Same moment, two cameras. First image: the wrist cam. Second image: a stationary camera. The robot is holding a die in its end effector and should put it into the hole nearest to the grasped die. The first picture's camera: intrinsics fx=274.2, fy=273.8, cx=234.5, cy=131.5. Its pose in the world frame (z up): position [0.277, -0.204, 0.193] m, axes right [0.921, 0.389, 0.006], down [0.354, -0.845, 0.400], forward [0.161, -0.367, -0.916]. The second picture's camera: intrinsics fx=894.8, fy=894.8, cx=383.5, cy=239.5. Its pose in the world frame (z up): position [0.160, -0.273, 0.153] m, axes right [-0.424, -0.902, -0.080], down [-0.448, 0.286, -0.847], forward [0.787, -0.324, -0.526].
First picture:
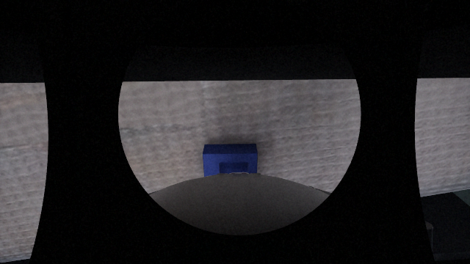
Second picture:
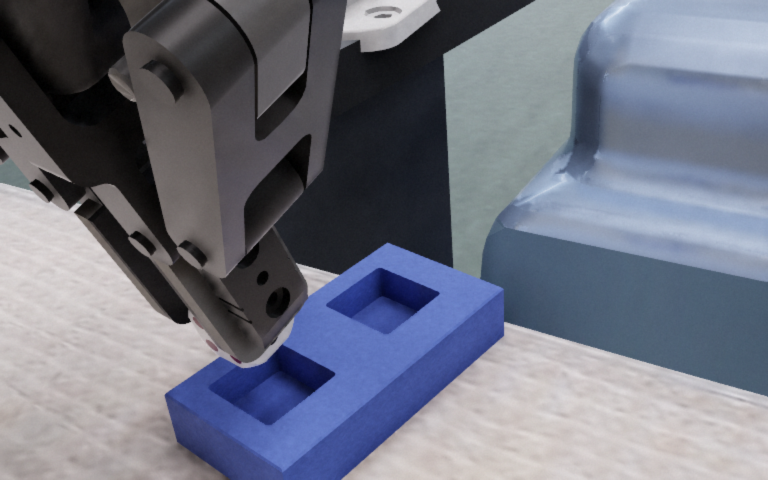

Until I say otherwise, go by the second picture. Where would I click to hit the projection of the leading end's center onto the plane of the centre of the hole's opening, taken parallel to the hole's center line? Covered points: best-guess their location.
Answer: (261, 375)
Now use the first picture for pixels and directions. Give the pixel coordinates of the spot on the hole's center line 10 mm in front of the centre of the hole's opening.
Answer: (234, 182)
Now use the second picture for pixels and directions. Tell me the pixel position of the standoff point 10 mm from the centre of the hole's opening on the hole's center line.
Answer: (265, 347)
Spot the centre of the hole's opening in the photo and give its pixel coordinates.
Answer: (271, 380)
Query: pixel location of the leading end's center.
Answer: (253, 338)
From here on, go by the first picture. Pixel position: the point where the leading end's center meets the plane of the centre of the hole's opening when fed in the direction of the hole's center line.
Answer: (238, 174)
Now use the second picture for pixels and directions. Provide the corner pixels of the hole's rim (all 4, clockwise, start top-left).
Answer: (205, 387), (274, 340), (337, 373), (269, 427)
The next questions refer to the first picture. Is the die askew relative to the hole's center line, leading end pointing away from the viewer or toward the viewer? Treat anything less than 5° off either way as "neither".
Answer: away
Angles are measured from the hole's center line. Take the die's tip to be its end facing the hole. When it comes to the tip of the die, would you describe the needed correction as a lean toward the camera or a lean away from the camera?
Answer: Toward
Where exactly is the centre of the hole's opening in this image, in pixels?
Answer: (233, 174)
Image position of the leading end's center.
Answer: (238, 182)
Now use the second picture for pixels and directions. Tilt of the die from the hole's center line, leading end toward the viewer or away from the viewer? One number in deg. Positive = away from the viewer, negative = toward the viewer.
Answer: 9
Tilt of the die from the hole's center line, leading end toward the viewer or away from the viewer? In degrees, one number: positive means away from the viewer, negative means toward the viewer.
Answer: 9
